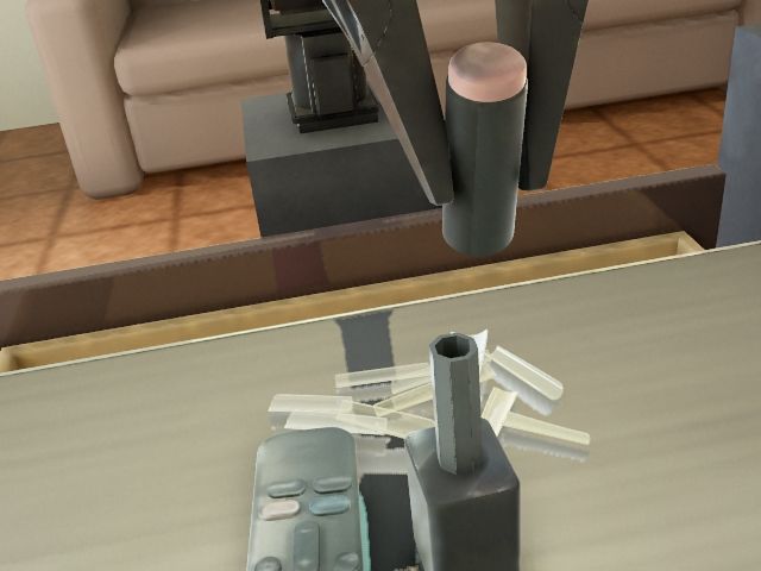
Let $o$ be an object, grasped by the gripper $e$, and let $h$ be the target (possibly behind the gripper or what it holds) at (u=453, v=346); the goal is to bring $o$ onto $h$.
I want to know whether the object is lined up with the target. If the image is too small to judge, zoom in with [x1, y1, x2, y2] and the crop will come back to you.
[220, 30, 680, 490]
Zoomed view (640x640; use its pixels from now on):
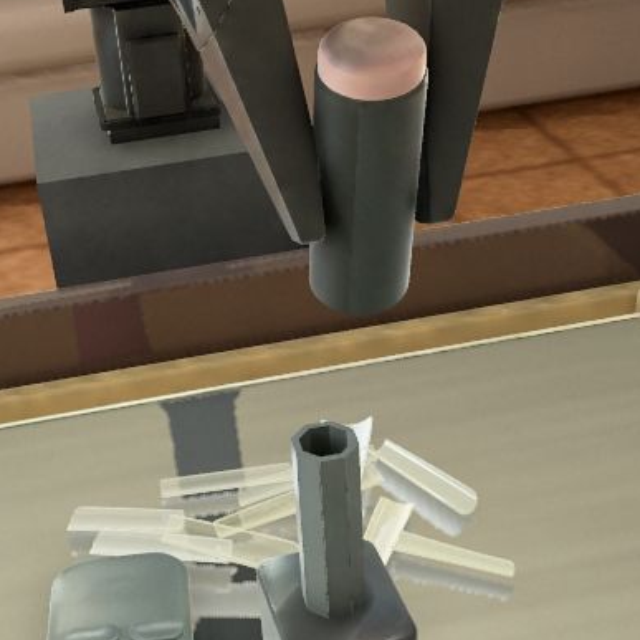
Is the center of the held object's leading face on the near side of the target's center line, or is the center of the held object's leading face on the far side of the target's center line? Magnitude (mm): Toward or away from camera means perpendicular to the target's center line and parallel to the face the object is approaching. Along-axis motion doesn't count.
Far side, 1.5 mm
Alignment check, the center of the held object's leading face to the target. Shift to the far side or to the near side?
Near side
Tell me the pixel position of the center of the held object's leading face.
x=358, y=278
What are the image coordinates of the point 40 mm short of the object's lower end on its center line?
x=370, y=86
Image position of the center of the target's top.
x=324, y=440
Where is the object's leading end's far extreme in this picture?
x=357, y=243
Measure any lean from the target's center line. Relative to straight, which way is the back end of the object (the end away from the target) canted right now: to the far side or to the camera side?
Camera side
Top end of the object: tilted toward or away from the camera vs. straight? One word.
toward
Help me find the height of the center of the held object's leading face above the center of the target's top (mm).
33.2 mm
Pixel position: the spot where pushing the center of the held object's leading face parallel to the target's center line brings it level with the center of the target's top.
x=364, y=434
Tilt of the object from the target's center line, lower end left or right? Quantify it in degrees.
Left, 3°
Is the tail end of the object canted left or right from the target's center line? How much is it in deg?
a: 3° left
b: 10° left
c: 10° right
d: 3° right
d
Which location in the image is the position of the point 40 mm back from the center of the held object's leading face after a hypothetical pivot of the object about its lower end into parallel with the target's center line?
x=350, y=49
